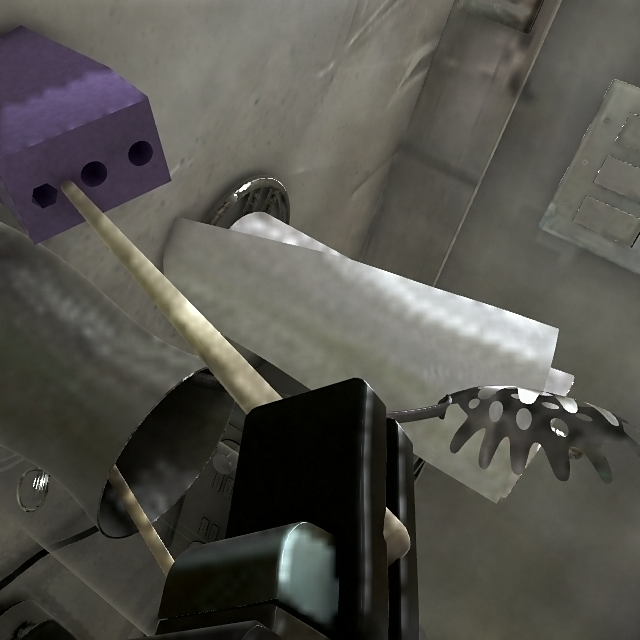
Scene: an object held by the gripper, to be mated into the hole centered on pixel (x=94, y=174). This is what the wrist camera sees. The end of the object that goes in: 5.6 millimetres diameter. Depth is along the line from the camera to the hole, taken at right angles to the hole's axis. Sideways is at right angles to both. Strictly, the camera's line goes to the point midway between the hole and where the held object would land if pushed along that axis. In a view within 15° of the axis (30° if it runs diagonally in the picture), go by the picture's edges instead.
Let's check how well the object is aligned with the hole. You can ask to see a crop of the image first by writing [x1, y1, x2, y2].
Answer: [0, 110, 160, 270]
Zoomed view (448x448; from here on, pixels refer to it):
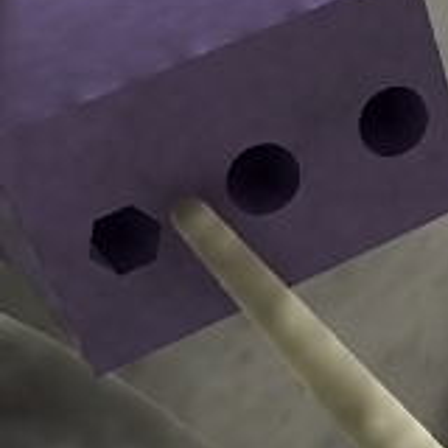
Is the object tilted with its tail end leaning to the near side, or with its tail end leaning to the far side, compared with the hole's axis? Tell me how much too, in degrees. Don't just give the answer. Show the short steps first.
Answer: Leading end at [188, 213]
50 mm back along its center line: [269, 304]
If it were straight, that would be at [347, 386]
The difference has a component of 101.0 px to the near side
At about 6.81 px/mm, that's 101.0 / 6.81 = 14.8 mm
Its tail end leans asin(14.8 / 50) = 17° that way, so its leading end points to the far side
Answer: 17° to the near side
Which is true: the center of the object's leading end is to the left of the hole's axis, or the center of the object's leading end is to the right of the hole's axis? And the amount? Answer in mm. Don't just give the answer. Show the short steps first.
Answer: Leading end at [188, 213], hole at [263, 179]
Gap along the axis ≈ 0.9 mm
Pushed straight in, it lands at [186, 211]
Its miss has a component of 77.8 px left
Scale that way ≈ 7.11 px/mm
Offset = 77.8 / 7.11 = 10.9 mm
Answer: 10.9 mm left
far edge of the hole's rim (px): [286, 204]
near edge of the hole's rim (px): [239, 153]
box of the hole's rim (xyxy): [225, 143, 300, 215]
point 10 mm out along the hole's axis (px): [293, 209]
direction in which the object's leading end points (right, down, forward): [-0.49, -0.37, 0.79]
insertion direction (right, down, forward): [-0.61, -0.55, 0.57]
